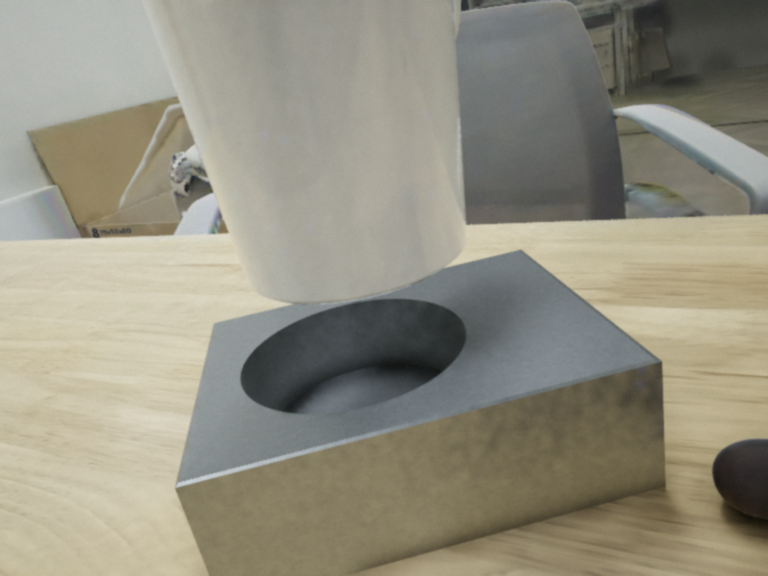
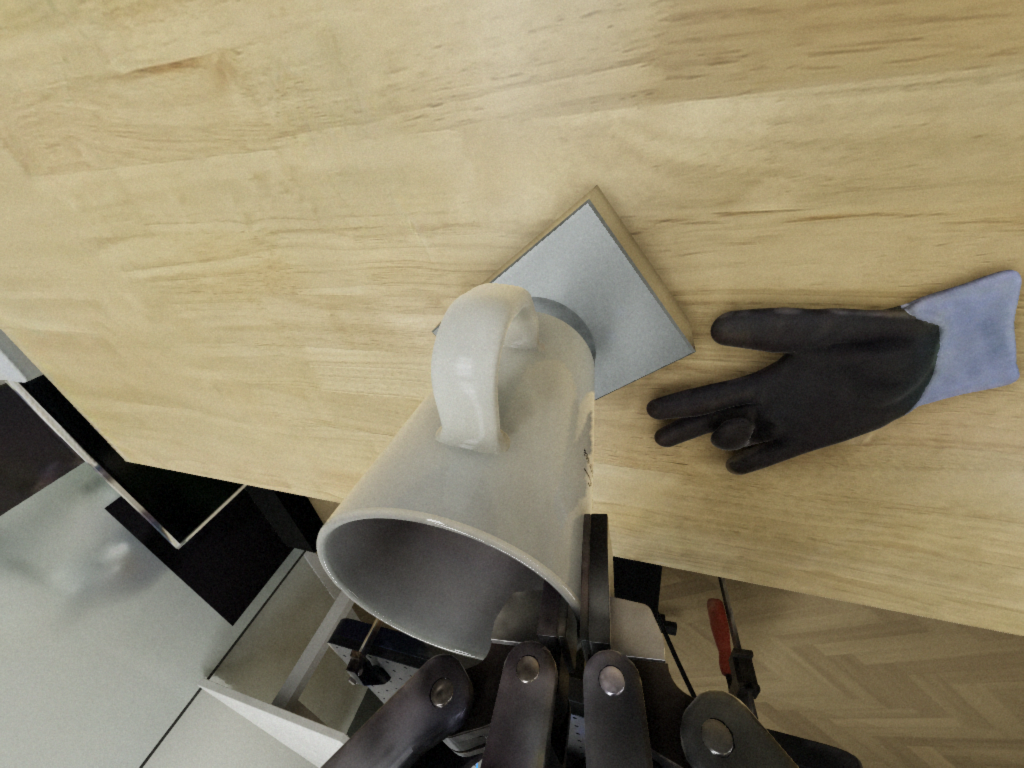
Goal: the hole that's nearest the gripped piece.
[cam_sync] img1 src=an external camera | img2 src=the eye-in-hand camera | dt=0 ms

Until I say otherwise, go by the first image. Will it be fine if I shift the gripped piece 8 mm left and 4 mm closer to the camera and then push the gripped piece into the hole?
Yes. It's already straight, so go ahead.
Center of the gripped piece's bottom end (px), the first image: (357, 258)
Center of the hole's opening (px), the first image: (352, 347)
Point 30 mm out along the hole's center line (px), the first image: (332, 261)
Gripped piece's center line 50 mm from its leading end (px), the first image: (322, 93)
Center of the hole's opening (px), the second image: (536, 352)
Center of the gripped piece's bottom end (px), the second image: (531, 365)
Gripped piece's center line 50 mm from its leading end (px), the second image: (509, 426)
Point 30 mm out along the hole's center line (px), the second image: (524, 378)
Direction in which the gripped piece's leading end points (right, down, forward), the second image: [0.24, -0.59, 0.77]
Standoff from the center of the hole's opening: 28 mm
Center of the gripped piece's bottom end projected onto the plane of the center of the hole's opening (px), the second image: (542, 341)
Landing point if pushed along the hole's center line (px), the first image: (375, 336)

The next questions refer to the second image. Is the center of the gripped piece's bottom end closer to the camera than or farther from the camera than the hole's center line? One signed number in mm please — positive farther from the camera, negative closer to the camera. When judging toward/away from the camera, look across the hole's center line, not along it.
-9

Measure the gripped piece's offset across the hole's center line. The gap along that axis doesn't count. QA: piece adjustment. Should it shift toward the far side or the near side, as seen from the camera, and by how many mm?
Far side, 9 mm
